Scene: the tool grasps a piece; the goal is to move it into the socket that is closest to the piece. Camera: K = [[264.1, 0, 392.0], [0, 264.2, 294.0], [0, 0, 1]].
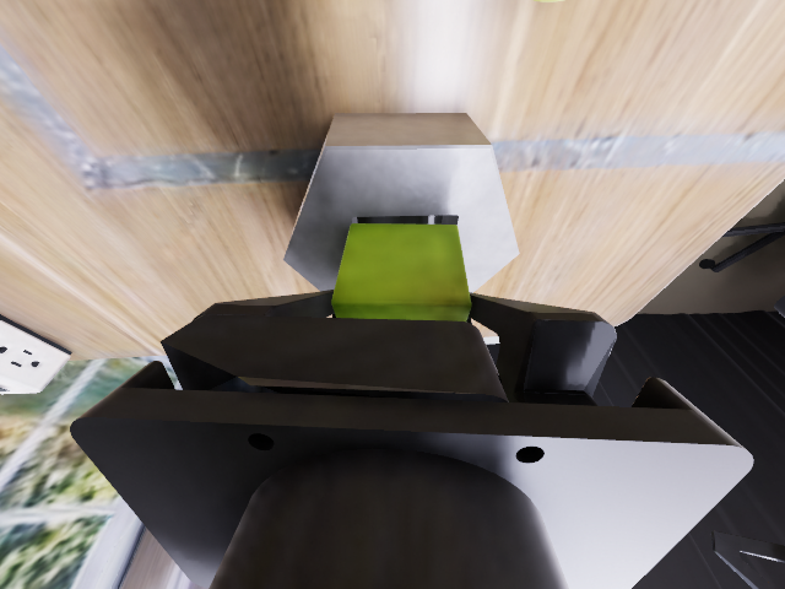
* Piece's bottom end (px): (403,261)
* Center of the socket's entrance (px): (403,257)
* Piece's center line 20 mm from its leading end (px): (402,286)
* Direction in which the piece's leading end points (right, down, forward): [0.05, -0.77, 0.63]
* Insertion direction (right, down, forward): [-0.05, -0.75, 0.66]
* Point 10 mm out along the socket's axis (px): (404,268)
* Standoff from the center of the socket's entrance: 3.7 mm
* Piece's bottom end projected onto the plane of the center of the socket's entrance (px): (402,257)
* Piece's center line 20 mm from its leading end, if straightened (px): (406,286)
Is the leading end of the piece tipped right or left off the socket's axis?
Right
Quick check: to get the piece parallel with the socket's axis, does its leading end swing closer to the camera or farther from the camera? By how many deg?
1 degree farther
